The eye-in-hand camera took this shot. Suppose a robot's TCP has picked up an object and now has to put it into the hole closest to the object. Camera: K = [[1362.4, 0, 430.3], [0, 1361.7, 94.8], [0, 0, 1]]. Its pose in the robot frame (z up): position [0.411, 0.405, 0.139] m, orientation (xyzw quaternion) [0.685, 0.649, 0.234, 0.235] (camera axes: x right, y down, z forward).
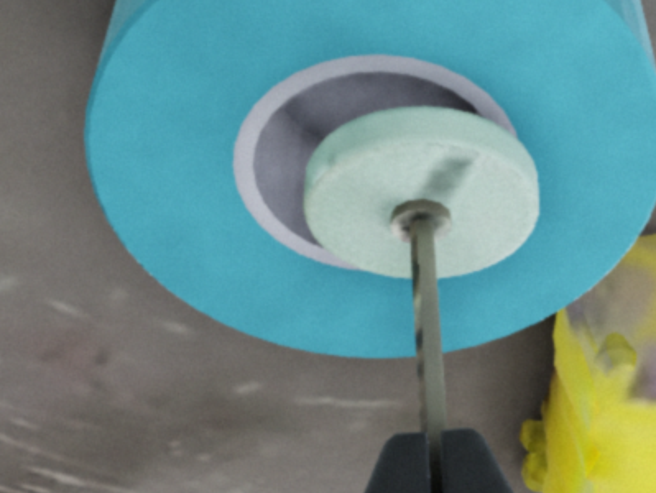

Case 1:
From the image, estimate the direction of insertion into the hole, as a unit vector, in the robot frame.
[0.00, 0.00, -1.00]
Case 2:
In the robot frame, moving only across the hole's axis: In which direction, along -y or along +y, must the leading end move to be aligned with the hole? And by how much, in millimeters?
4.4 mm -y
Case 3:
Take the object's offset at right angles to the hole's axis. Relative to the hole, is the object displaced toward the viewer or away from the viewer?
Toward the viewer
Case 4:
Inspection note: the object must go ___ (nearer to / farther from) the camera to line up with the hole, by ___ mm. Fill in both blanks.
Farther from, 1.5 mm
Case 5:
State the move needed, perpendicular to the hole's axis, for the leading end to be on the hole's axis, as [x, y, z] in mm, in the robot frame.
[1.2, -4.4, 0.0]
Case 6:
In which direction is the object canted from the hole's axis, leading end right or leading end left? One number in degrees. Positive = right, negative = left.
0.6
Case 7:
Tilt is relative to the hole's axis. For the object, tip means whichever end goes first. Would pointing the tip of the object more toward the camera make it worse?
Yes
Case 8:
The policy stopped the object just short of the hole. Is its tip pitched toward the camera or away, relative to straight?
Its tip is pitched toward the camera.
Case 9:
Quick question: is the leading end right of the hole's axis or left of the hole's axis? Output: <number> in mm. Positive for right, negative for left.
4.3
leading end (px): (421, 177)
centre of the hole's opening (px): (378, 170)
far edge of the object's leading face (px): (420, 243)
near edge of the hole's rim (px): (377, 71)
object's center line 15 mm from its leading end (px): (421, 307)
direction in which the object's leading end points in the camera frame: [0.00, -0.76, 0.65]
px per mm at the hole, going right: 9.9
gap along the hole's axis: 2.8 mm
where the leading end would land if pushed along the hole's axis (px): (421, 159)
